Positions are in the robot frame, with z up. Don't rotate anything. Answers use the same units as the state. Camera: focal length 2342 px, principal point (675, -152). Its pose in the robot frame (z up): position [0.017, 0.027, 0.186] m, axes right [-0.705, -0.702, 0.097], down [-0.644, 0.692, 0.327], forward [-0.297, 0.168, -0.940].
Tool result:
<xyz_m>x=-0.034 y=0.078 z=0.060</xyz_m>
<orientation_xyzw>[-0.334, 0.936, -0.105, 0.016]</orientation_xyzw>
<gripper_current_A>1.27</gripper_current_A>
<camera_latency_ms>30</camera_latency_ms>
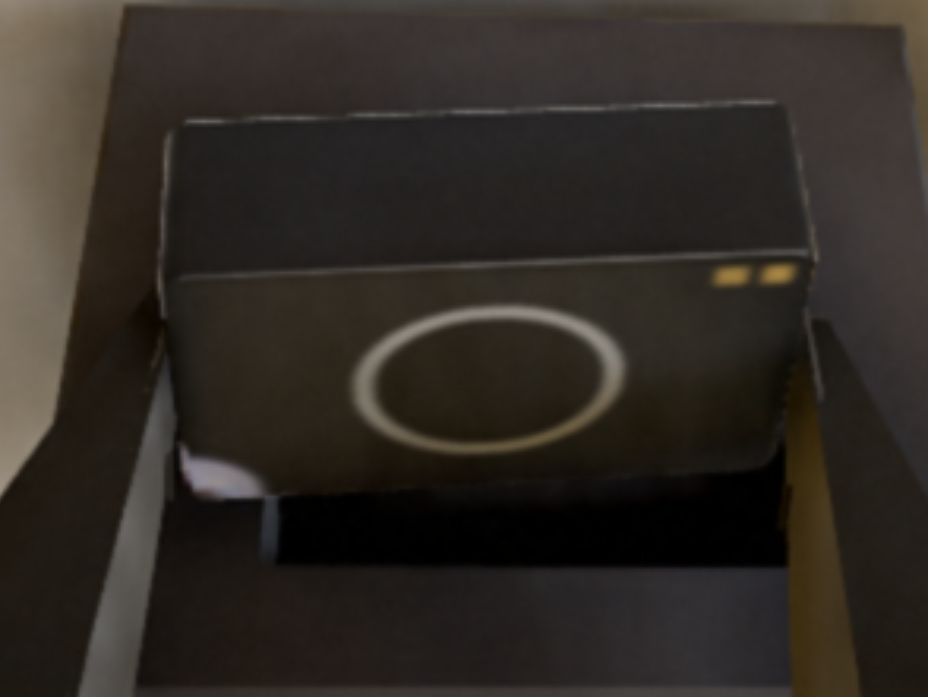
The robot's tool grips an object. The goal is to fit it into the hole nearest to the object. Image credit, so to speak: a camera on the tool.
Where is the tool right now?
x=-0.034 y=0.078 z=0.060
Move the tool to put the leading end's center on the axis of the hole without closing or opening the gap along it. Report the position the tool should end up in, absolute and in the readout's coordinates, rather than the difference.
x=-0.038 y=0.075 z=0.061
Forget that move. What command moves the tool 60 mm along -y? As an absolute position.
x=-0.034 y=0.018 z=0.060
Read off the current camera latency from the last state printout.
30 ms
